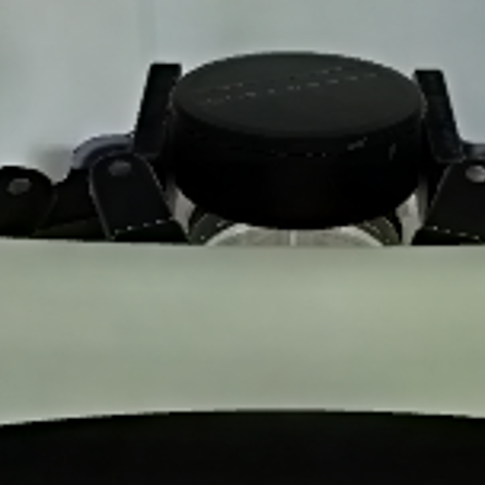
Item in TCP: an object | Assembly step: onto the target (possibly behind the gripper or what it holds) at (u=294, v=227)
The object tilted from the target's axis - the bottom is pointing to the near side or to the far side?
near side
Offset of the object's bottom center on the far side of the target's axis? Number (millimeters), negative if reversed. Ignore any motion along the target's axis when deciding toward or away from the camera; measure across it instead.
13.8
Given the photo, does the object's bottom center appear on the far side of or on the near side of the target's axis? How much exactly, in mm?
far side, 13.8 mm
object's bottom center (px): (296, 171)
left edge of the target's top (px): (179, 225)
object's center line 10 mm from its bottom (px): (296, 129)
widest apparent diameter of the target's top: 230 px
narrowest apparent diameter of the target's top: 142 px
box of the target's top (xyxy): [180, 164, 410, 306]
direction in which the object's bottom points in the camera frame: [-0.05, 0.95, 0.32]
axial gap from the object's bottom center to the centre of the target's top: 5.2 mm
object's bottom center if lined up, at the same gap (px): (295, 208)
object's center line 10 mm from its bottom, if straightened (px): (296, 132)
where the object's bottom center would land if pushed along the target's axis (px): (295, 190)
